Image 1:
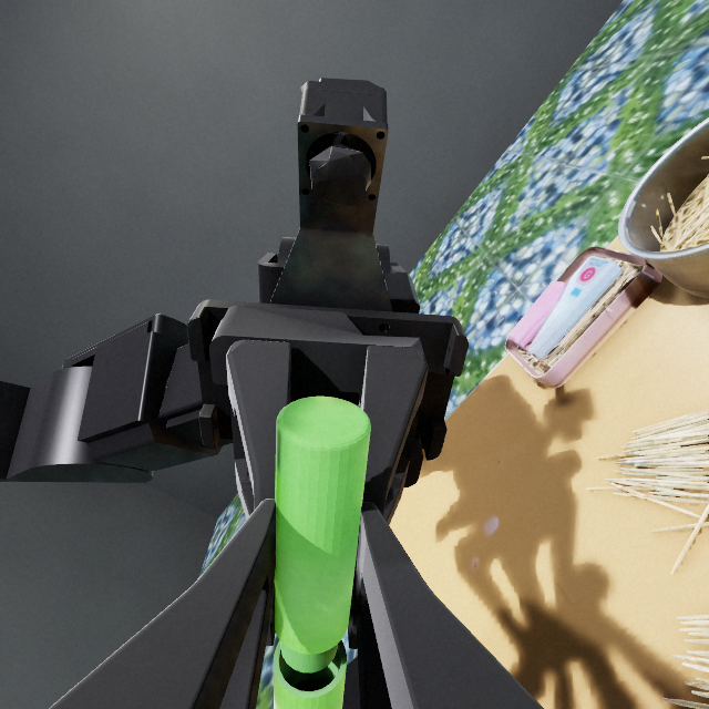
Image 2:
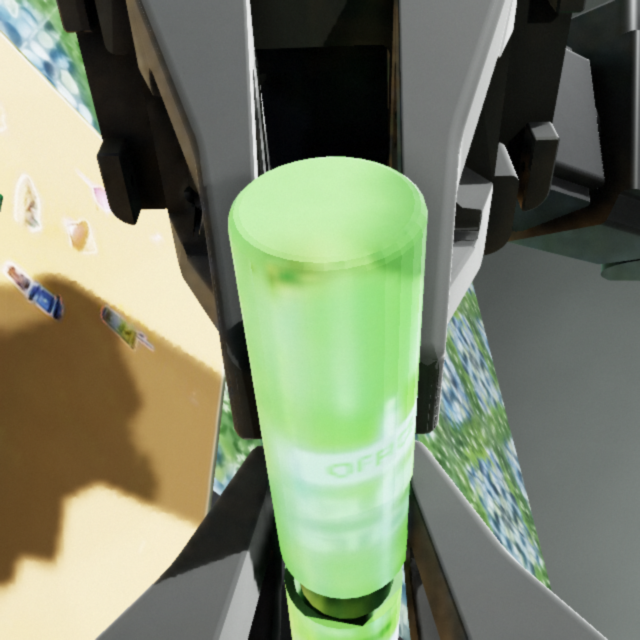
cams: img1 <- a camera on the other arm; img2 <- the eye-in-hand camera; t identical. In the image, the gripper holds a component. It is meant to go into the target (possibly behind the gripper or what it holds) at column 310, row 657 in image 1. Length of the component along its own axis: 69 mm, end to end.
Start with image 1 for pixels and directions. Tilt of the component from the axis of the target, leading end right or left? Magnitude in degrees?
left, 1°

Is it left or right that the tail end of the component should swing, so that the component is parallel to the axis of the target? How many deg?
left, 1°
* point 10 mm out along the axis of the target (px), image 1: (311, 632)
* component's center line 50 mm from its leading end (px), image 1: (319, 490)
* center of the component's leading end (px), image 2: (346, 573)
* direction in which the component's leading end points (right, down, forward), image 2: [0.05, 0.73, 0.68]
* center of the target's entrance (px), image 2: (343, 571)
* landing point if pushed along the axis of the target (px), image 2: (346, 582)
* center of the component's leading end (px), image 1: (309, 643)

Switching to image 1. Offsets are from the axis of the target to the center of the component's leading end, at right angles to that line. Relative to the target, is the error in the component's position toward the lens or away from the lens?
Away from the lens
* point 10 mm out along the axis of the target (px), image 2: (342, 537)

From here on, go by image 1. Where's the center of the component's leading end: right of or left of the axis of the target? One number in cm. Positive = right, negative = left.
0.0
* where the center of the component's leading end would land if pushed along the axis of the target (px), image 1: (309, 650)

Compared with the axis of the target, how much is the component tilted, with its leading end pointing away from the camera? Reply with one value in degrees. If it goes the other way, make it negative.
-1

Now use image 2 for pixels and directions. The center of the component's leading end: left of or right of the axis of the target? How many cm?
0.0 cm

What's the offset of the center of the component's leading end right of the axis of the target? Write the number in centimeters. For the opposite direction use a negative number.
0.0
